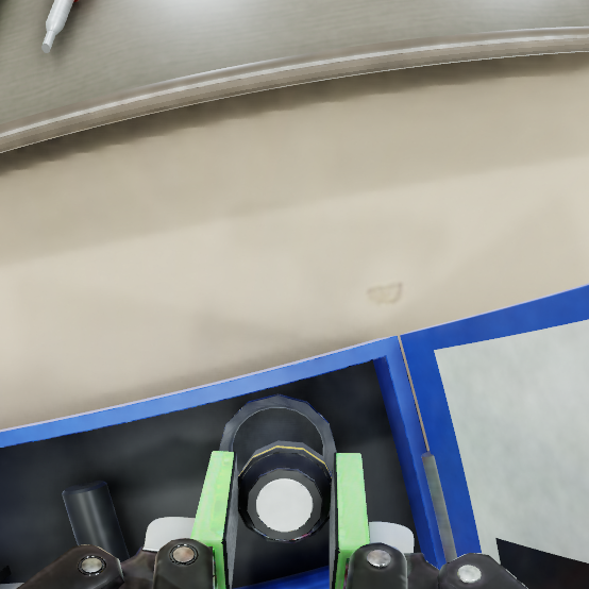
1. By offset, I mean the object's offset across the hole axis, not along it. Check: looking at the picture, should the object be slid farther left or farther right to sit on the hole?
Farther left
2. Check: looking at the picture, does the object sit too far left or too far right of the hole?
Too far right
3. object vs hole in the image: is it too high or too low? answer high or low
low
